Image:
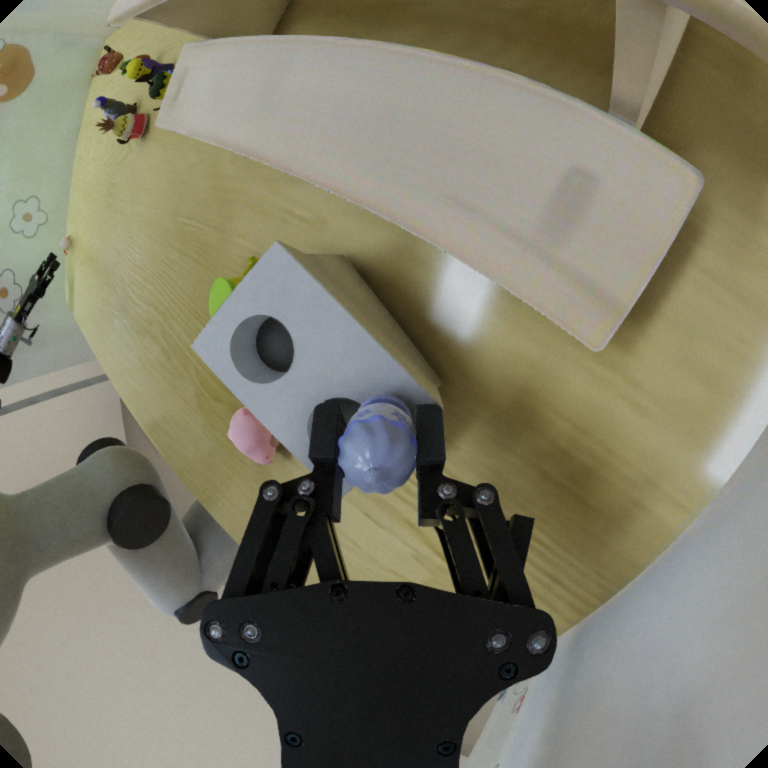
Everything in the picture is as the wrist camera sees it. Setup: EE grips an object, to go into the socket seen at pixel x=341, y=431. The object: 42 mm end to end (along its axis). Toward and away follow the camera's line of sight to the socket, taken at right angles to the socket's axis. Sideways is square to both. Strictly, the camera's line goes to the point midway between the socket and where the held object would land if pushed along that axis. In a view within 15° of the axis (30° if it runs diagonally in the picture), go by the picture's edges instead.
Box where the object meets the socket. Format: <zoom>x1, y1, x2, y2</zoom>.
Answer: <zoom>300, 300, 550, 550</zoom>
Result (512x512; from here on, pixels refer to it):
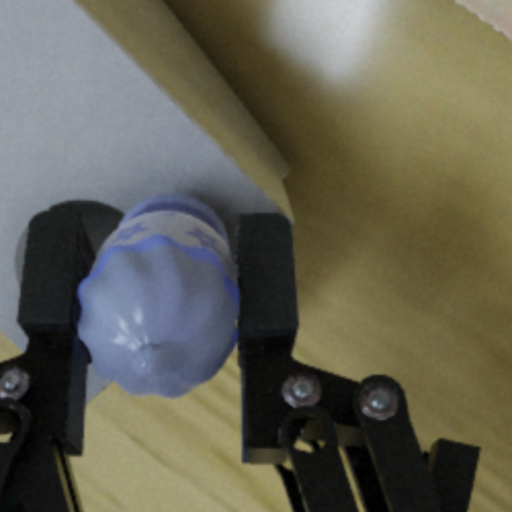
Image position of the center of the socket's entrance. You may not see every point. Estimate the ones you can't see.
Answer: (84, 269)
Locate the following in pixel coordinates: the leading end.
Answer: (171, 246)
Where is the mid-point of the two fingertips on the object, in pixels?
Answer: (162, 256)
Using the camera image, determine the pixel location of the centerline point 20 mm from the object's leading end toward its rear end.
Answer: (162, 294)
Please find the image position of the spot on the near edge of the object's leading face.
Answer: (193, 196)
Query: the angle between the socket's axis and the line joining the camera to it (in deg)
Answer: 22
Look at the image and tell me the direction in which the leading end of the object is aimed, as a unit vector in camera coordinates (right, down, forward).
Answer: [0.07, -0.27, 0.96]
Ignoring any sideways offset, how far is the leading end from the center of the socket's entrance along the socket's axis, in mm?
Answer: 3 mm
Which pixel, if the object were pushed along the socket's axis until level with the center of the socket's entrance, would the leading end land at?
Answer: (173, 241)
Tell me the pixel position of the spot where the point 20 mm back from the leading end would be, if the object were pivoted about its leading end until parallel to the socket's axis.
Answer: (161, 286)
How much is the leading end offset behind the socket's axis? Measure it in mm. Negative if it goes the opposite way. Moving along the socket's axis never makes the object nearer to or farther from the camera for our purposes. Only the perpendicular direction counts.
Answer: -12
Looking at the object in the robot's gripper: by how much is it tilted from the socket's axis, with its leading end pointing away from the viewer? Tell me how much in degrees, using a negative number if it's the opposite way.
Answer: -3
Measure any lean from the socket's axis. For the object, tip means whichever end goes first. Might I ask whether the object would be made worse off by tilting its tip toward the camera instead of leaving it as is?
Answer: Yes
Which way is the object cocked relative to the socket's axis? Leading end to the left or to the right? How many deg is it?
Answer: 2° left
